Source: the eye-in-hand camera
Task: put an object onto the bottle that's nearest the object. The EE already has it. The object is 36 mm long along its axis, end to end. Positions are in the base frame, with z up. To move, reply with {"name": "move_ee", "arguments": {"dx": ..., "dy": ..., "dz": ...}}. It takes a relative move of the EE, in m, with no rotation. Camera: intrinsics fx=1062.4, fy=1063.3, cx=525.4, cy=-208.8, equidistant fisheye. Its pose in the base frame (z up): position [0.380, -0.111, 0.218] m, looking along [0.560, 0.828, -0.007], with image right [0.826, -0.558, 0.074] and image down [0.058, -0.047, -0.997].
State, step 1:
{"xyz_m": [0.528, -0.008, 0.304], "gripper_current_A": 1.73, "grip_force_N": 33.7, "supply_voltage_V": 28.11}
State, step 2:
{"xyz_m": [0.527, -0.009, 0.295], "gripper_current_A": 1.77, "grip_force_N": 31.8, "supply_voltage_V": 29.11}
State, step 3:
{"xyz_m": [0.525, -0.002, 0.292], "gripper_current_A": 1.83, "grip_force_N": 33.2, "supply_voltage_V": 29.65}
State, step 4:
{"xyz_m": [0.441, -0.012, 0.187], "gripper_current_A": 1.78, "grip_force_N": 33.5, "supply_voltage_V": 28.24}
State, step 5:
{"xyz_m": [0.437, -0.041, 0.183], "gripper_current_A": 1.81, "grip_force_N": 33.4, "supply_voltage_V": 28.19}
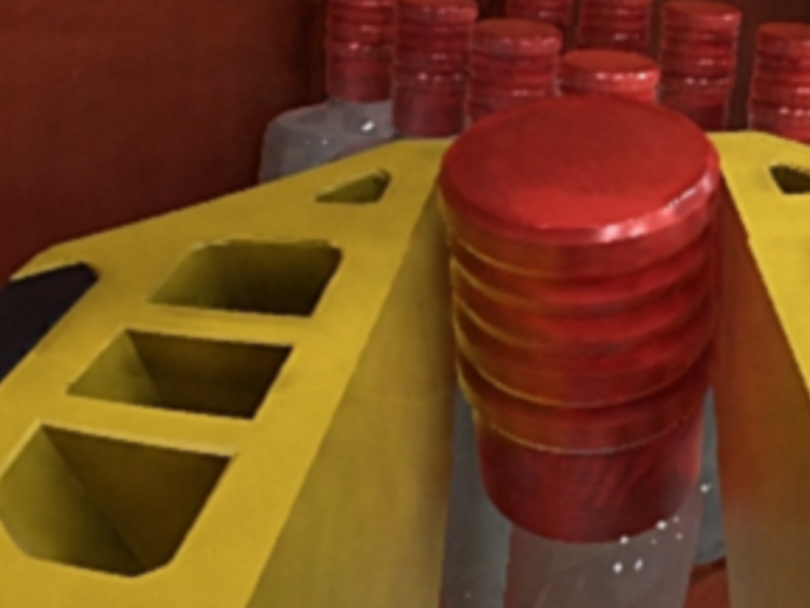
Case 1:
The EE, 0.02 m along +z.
{"name": "move_ee", "arguments": {"dx": 0.000, "dy": 0.000, "dz": 0.020}}

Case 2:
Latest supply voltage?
28.19 V

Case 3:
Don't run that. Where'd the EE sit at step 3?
[0.525, -0.002, 0.292]

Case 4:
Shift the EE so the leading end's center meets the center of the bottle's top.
{"name": "move_ee", "arguments": {"dx": 0.002, "dy": -0.001, "dz": -0.004}}
